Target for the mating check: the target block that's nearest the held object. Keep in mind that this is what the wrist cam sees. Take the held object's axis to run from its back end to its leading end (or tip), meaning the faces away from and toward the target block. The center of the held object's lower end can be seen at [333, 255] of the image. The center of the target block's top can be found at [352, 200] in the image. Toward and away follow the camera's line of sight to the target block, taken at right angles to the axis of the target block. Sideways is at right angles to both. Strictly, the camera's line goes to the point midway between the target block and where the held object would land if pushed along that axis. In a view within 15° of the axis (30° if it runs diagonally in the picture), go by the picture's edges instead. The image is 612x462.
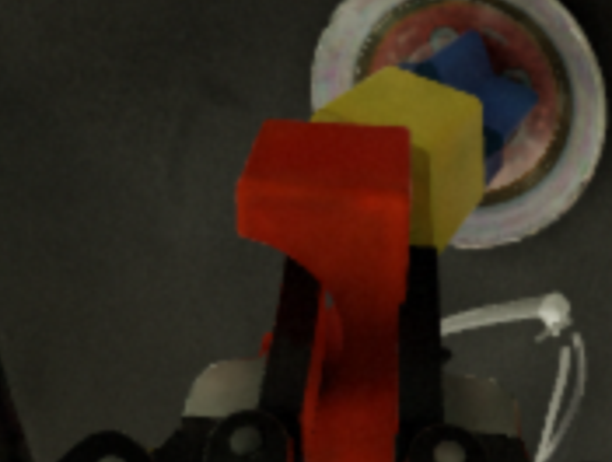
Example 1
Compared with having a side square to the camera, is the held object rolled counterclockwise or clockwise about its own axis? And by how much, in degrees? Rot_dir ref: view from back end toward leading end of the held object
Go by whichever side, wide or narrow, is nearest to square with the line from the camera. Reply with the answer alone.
Counterclockwise, 7 deg
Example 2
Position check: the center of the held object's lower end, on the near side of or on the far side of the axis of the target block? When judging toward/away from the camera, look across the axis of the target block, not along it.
Far side
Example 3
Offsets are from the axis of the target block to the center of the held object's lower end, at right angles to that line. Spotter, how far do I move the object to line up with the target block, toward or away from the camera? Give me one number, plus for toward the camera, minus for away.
+7.0 mm
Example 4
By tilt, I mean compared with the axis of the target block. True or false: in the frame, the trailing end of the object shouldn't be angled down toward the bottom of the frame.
True
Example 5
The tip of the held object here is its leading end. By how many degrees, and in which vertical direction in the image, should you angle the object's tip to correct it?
17° down
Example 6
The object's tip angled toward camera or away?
away
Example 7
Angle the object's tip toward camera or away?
toward
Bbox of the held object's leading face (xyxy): [262, 116, 411, 380]
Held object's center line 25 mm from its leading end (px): [321, 327]
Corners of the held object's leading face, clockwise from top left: [262, 116], [411, 124], [397, 380], [264, 369]
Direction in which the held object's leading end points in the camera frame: [0.10, -0.34, 0.94]
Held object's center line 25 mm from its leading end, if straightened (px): [277, 313]
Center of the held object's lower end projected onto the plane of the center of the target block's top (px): [350, 237]
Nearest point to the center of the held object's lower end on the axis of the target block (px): [335, 216]
